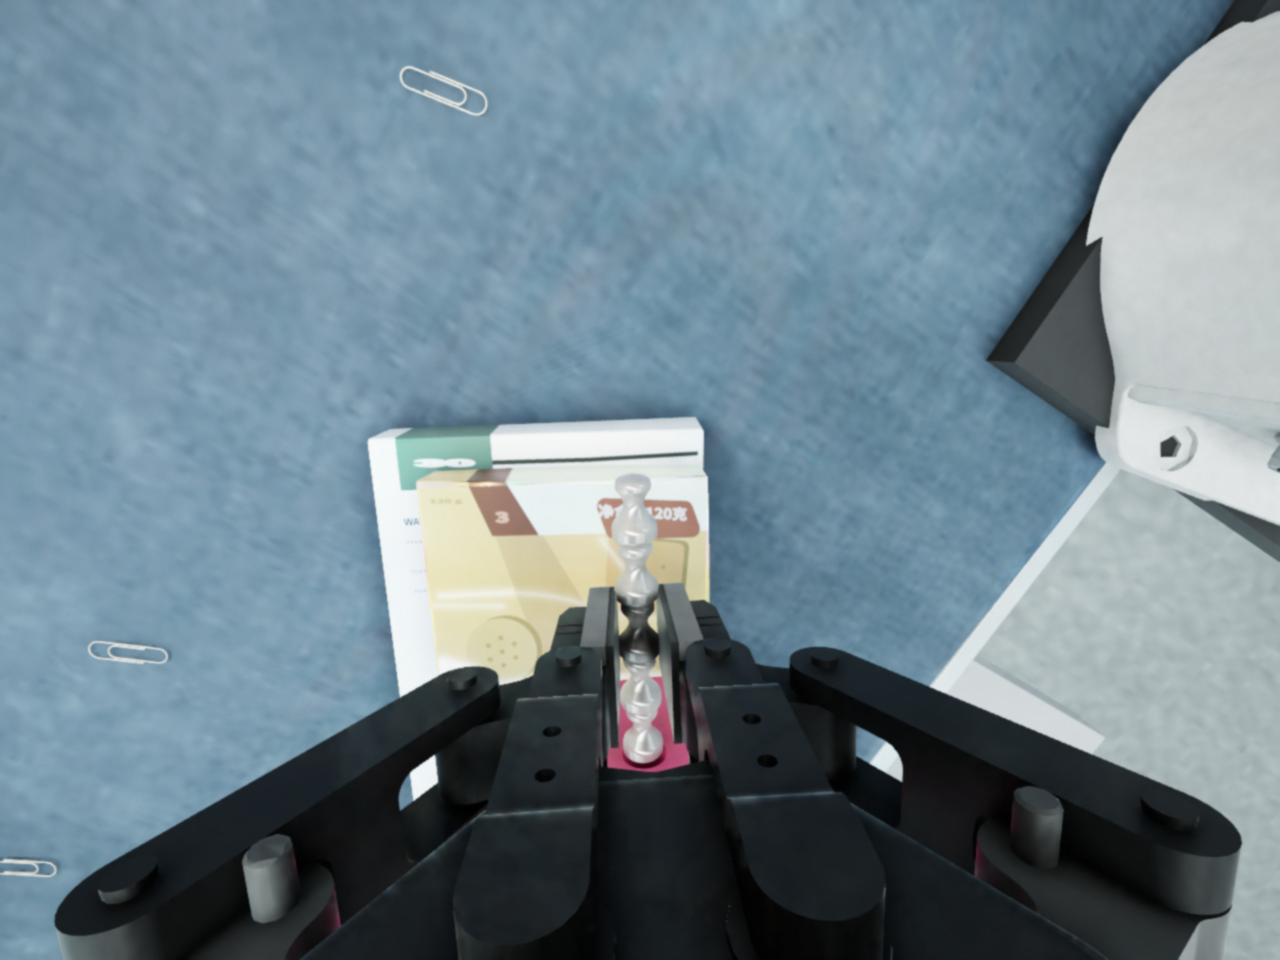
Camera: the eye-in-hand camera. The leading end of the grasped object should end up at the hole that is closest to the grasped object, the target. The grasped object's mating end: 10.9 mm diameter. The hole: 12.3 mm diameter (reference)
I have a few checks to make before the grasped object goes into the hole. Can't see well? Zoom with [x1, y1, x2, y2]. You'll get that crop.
[540, 620, 710, 790]
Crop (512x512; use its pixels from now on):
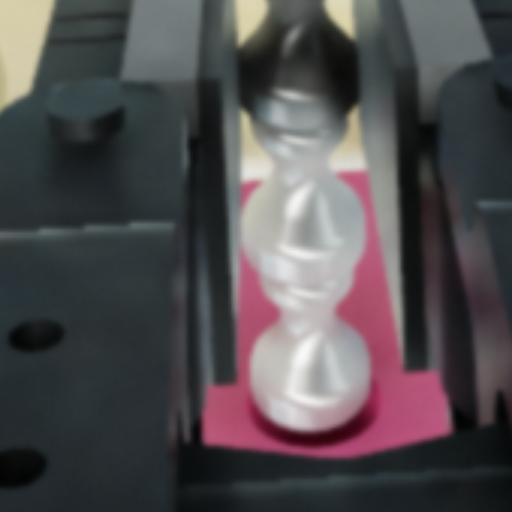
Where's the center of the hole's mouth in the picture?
x=314, y=400
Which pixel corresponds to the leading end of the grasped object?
x=311, y=391
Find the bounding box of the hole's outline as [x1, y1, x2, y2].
[246, 356, 381, 447]
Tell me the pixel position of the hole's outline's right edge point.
x=381, y=397
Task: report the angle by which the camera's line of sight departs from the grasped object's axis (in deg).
46°
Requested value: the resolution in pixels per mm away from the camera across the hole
7.4
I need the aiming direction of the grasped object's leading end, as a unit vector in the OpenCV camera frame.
[0.03, 0.94, 0.34]
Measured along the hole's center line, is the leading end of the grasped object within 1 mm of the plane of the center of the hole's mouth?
yes
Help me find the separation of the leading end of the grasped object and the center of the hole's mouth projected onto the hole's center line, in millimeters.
0.8 mm
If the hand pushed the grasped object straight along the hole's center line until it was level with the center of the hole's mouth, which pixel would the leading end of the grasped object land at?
x=311, y=399
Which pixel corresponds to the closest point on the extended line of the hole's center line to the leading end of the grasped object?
x=313, y=393
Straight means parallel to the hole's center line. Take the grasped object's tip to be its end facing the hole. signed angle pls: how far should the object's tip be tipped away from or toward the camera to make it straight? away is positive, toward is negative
-6°
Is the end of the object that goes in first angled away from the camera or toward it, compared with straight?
away
